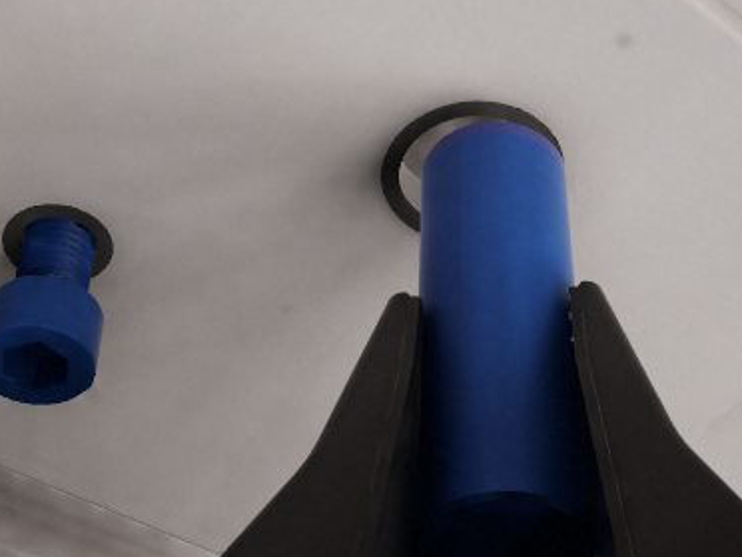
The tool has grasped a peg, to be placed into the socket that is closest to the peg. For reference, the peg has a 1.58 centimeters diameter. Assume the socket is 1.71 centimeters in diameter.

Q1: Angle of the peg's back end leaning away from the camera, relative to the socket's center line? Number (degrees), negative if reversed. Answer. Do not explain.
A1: 1
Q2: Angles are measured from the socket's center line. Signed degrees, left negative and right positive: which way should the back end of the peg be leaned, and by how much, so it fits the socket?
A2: +4°
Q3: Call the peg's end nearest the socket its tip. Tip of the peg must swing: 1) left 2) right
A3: 1
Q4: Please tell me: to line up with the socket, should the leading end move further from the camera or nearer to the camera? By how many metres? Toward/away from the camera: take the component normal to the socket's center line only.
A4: 0.0049 m further
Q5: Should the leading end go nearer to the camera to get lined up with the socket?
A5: no
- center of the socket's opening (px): (473,175)
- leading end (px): (493,174)
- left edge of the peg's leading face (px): (422,181)
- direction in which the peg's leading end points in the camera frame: [-0.01, -0.68, 0.73]
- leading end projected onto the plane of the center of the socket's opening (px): (488,139)
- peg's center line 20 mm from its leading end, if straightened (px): (511,302)
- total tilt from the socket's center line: 4°
